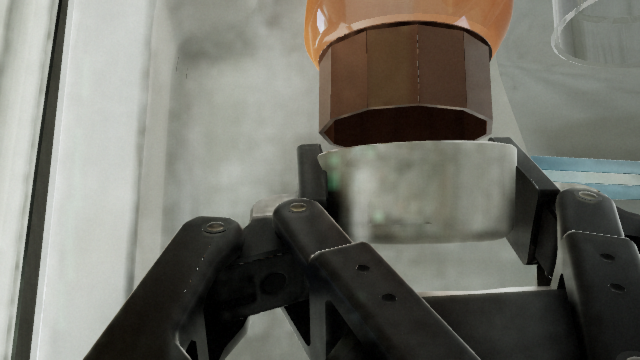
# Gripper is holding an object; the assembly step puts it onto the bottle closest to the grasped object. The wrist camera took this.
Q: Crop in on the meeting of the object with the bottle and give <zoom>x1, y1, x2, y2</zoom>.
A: <zoom>240, 0, 600, 360</zoom>
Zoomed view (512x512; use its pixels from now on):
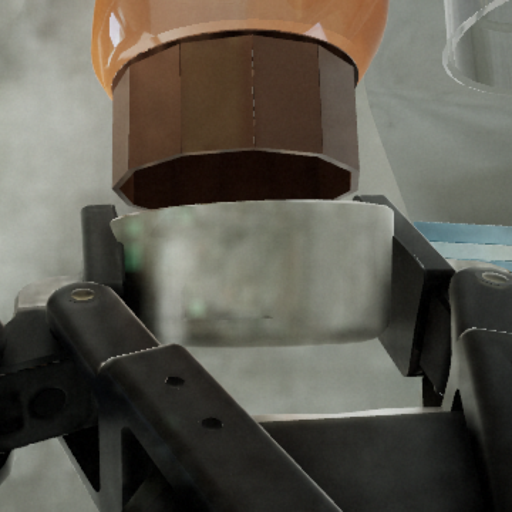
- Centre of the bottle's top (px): (233, 190)
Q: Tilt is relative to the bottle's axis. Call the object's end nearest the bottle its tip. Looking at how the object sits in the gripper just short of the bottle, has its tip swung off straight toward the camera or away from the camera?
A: Its tip has swung 8° toward the camera.
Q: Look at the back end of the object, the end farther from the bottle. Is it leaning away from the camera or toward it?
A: Away
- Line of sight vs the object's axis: 84°
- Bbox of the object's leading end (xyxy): [109, 199, 392, 231]
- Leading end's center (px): (247, 218)
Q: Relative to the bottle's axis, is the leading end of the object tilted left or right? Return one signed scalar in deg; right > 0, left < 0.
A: -1
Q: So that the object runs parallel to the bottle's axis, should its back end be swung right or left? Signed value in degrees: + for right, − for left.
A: -1
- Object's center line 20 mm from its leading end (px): (250, 320)
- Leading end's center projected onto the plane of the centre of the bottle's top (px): (246, 193)
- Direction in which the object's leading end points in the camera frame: [-0.02, -1.00, 0.06]
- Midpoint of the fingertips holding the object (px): (229, 233)
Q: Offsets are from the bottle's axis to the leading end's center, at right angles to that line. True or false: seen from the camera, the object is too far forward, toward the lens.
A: False
